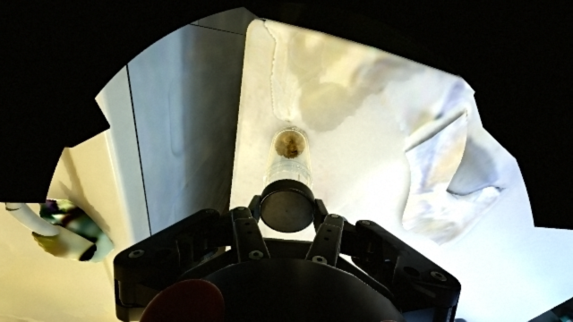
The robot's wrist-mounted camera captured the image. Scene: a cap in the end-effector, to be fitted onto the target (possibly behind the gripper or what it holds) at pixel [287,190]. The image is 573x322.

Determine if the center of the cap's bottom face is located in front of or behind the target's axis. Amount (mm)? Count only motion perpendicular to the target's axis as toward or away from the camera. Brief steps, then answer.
Leading end at (287, 201), target at (287, 190)
Gap along the axis ≈ 2.6 mm
Pushed straight on, it lands at (287, 200)
Its miss has a component of 9.7 px away from the viewer
Scale that way ≈ 0.85 px/mm
Offset = 9.7 / 0.85 = 11.4 mm
So: Behind, 11.4 mm

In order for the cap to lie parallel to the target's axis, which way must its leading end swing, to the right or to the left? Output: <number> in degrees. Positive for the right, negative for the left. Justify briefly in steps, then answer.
Leading end at (287, 201)
10 mm back along its center line: (287, 209)
If it were straight, that would be at (286, 209)
The difference has a component of 0.1 px to the right
At about 1.14 px/mm, that's 0.1 / 1.14 = 0.1 mm
Its rear end leans asin(0.1 / 10) = 1° that way, so its leading end points to the left
So: 1

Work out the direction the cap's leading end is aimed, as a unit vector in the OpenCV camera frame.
[0.04, -0.45, 0.89]

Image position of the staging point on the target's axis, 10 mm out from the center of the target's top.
(286, 197)

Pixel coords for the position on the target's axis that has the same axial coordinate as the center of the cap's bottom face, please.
(287, 192)
